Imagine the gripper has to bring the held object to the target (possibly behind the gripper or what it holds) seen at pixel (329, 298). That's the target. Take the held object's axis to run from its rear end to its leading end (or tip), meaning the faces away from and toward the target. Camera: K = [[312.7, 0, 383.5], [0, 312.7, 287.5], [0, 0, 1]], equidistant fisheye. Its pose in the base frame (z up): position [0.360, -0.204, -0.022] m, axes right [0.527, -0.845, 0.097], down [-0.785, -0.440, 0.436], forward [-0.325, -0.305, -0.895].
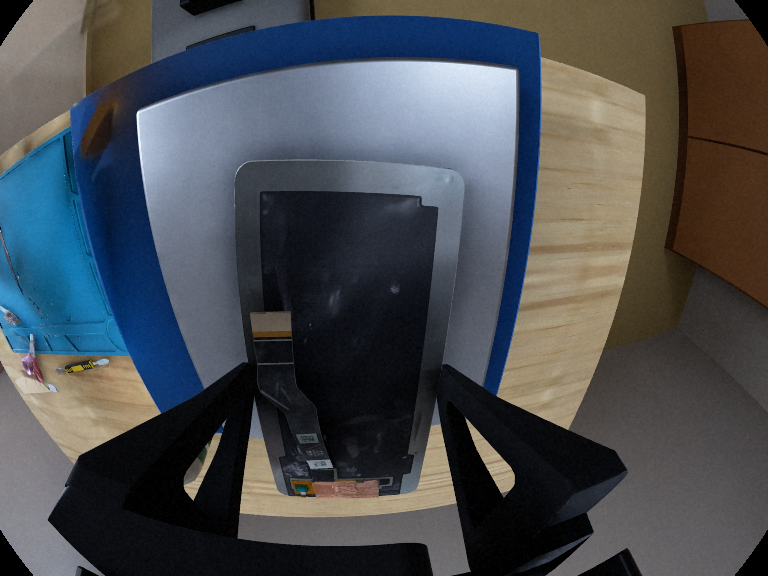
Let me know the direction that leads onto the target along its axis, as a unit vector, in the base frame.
[0.00, 0.00, -1.00]
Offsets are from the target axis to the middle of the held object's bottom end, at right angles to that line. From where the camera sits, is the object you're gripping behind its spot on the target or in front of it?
Behind
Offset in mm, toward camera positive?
-22.4 mm
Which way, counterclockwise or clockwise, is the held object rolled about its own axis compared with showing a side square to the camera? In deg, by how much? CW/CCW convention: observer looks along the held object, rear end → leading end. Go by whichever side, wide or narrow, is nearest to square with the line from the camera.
Clockwise, 1°
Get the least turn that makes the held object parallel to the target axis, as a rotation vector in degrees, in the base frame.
[2, -7, 0]
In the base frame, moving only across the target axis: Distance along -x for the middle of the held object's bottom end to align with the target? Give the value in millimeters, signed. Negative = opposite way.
-16.8
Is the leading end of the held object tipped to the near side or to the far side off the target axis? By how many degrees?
Far side, 7°
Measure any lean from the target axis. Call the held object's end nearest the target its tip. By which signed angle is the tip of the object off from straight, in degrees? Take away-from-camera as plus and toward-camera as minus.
+7°
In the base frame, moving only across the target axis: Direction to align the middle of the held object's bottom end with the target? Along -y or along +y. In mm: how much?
+y, 16.9 mm
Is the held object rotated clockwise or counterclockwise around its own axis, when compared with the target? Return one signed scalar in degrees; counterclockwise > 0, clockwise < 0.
-5
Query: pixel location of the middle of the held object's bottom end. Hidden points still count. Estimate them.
(346, 380)
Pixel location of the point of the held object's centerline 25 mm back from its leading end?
(347, 425)
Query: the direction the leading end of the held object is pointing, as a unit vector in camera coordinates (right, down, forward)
[-0.12, -0.32, 0.94]
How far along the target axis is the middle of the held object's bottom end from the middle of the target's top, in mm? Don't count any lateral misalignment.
24.3 mm
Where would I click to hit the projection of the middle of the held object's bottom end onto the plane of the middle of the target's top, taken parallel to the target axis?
(346, 344)
